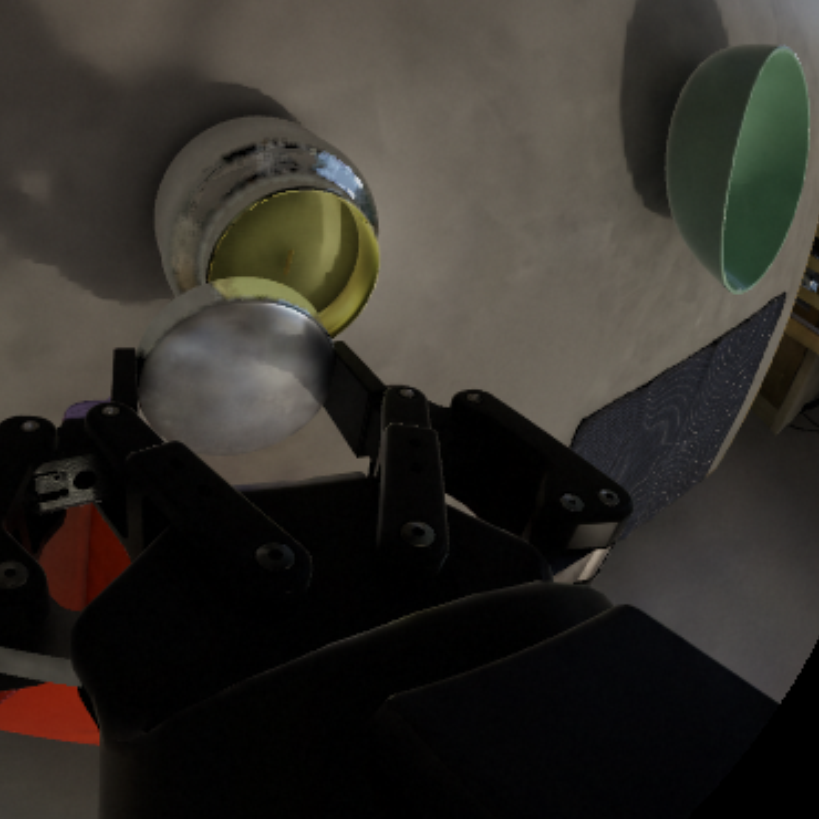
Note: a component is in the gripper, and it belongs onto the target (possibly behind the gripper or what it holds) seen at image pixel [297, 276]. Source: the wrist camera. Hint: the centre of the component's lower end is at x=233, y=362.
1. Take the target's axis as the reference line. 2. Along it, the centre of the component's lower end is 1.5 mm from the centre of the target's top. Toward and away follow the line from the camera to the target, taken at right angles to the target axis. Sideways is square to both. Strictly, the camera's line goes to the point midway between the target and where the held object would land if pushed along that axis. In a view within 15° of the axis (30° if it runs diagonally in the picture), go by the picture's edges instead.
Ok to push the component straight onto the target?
Not yet. Shift the component 30 mm to the right and 18 mm nearer to the camera. Then guide it straight on.
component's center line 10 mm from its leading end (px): x=238, y=381
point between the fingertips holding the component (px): x=232, y=366
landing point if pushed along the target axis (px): x=232, y=360
